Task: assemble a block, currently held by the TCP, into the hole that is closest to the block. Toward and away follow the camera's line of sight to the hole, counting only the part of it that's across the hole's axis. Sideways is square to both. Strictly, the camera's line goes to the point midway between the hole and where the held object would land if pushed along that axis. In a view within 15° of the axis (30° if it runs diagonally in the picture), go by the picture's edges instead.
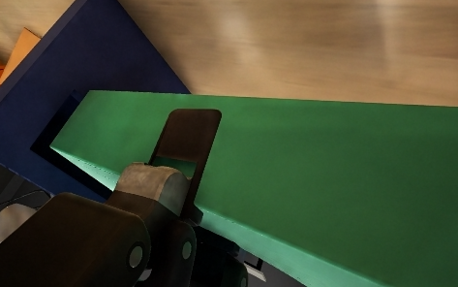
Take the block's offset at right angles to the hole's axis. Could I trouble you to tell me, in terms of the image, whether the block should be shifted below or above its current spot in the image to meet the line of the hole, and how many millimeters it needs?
Below, 3.3 mm
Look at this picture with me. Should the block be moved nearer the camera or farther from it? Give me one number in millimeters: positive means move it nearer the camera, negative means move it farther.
+4.1 mm
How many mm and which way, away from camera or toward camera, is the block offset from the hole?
4.1 mm away from the camera.
